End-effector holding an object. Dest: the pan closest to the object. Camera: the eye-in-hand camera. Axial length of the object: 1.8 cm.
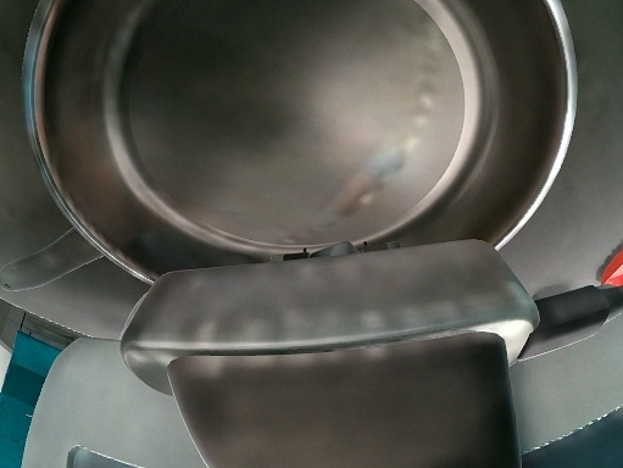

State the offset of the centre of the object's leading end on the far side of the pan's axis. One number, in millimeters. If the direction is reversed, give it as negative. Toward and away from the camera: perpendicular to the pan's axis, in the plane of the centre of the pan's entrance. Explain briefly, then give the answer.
Leading end at (337, 254), pan at (298, 197)
Gap along the axis ≈ 13.6 mm
Pushed straight in, it lands at (334, 228)
Its miss has a component of 32.6 px away from the camera
Scale that way ≈ 1.65 px/mm
Offset = 32.6 / 1.65 = 19.8 mm
=> 19.8
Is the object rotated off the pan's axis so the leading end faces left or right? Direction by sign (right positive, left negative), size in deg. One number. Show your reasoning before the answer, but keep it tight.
Leading end at (337, 254)
10 mm back along its center line: (339, 275)
If it were straight, that would be at (339, 275)
The difference has a component of 0.1 px left
At about 2.58 px/mm, that's 0.1 / 2.58 = 0.0 mm
Its tail end leans asin(0.0 / 10) = 0° that way
=> 0
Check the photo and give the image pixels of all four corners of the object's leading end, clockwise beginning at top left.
(307, 251), (347, 236), (365, 256), (328, 269)
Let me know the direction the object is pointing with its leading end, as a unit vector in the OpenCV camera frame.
[-0.03, -0.78, 0.62]
